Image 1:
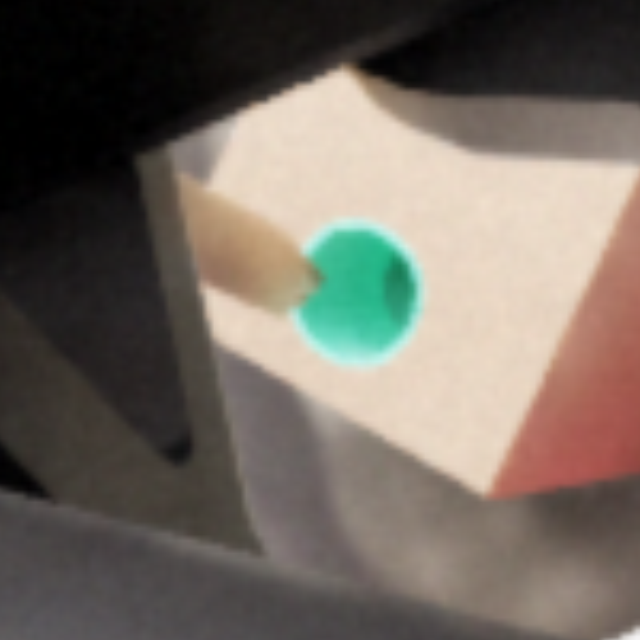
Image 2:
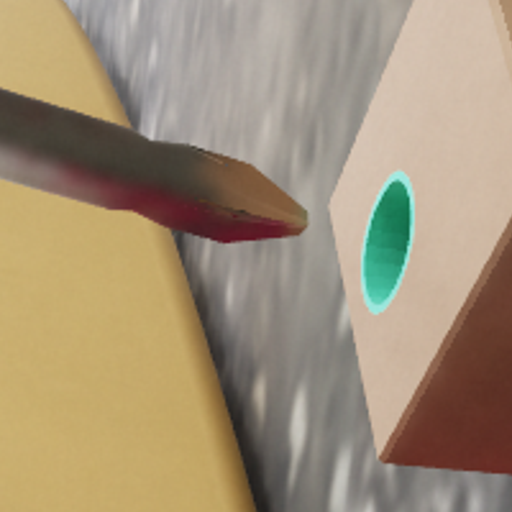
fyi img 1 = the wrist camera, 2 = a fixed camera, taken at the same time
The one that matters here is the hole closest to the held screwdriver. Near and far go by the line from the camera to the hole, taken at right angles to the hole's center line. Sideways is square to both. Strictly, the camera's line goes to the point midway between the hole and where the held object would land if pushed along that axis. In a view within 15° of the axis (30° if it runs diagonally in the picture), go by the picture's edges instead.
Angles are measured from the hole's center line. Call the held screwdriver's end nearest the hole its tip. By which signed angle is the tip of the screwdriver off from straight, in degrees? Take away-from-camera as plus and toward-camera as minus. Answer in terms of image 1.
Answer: +8°
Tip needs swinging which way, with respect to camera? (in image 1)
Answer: Toward the camera.
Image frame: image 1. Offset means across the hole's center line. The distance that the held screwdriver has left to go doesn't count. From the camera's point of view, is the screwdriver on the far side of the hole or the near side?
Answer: The far side
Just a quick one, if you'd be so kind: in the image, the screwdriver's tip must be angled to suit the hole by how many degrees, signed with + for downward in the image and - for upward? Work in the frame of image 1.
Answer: -9°
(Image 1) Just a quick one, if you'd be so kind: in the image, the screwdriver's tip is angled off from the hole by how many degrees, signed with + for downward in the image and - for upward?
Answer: +9°
